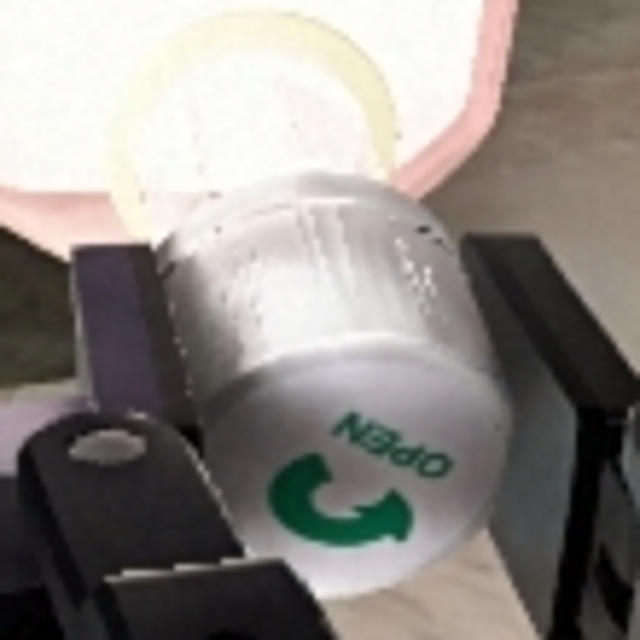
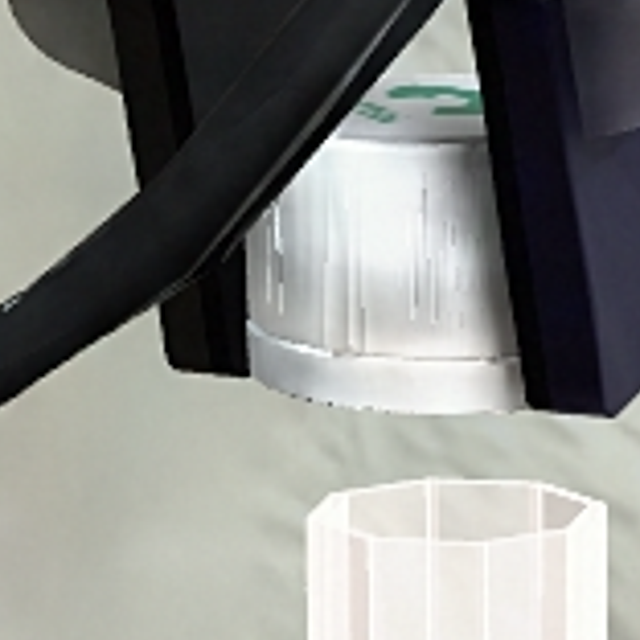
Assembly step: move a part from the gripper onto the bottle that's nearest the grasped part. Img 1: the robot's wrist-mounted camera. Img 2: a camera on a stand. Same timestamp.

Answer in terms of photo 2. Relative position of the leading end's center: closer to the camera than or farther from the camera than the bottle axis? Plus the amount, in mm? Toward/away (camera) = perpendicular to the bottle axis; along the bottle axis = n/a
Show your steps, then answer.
Photo 2: leading end at x=439, y=378, bottle at x=455, y=510
Photo 1: leading end at x=295, y=309, bottle at x=283, y=264
Let g be the gap along the axis, d the offset away from photo 2's camera, and s the offset to the right in photo 2
s ≈ -1.2 mm
In photo 2 it looks 11.0 mm out along the axis: 0.97 g + 0.23 d = 11.0
In photo 1 it looks 4.3 mm out along the axis: 0.61 g + 0.76 d + 0.22 s = 4.3
Solving: g = 12.2 mm, d = -3.8 mm
Answer: 3.8 mm closer
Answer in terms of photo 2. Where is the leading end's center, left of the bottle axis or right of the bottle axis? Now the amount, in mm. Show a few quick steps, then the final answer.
Leading end at x=439, y=378, bottle at x=455, y=510
Gap along the axis ≈ 12.3 mm
Pushed straight on, it lands at x=441, y=521
Its miss has a component of 14.6 px left
Scale that way ≈ 11.96 px/mm
Offset = 14.6 / 11.96 = 1.2 mm
Answer: 1.2 mm left
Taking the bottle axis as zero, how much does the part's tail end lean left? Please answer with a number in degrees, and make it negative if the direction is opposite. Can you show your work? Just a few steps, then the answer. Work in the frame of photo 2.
Leading end at x=439, y=378
20 mm back along its center line: x=435, y=142
If it were straight, that would be at x=437, y=142
The difference has a component of 2.2 px left
At about 12.14 px/mm, that's 2.2 / 12.14 = 0.2 mm
Its tail end leans asin(0.2 / 20) = 1° that way, so its leading end points right
Answer: 1
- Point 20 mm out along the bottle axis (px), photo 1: x=313, y=396
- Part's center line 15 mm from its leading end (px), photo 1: x=321, y=416
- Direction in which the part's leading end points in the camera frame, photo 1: [-0.04, -0.57, 0.82]
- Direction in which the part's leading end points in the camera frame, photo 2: [0.04, 0.97, 0.24]
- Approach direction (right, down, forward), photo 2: [0.03, 0.97, 0.24]
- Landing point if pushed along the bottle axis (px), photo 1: x=277, y=232
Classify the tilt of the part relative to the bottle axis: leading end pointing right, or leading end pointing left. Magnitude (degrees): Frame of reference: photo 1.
1° left
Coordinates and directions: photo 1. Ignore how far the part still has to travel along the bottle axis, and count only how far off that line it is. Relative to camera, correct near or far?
Far
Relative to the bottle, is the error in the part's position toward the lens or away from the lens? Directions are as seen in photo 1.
Toward the lens
